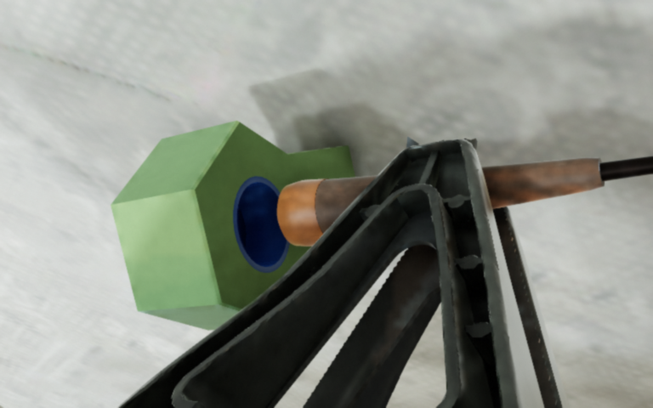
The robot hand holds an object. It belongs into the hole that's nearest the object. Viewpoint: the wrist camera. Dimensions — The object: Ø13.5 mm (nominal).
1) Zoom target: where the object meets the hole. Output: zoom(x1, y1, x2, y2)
zoom(190, 150, 350, 310)
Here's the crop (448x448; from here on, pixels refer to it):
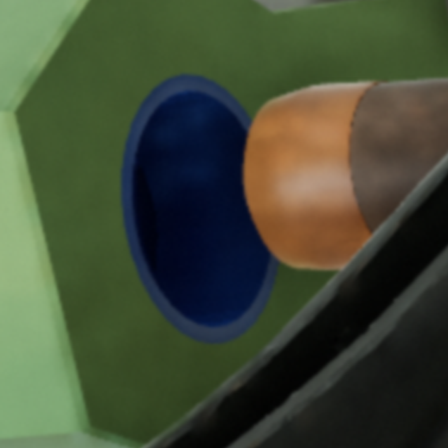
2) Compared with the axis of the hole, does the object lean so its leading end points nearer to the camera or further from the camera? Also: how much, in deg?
0 degrees
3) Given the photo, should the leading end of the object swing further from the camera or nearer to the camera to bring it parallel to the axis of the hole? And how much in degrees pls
0 degrees
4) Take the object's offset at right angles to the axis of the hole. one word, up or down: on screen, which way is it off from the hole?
up
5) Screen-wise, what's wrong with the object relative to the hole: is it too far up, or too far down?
It's too far up on the screen.
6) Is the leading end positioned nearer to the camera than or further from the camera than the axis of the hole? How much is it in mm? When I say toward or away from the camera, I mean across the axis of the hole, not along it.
nearer, 1.7 mm
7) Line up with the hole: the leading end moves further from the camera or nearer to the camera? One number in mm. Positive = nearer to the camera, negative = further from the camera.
-1.7
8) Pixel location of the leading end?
[273, 184]
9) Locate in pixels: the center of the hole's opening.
[205, 208]
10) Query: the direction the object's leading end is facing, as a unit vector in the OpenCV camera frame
[-0.86, 0.12, 0.50]
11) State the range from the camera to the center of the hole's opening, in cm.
15.4 cm
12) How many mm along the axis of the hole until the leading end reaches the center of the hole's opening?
7.6 mm
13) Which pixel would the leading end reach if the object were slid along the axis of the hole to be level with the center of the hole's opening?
[190, 197]
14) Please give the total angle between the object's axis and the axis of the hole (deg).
1 degree
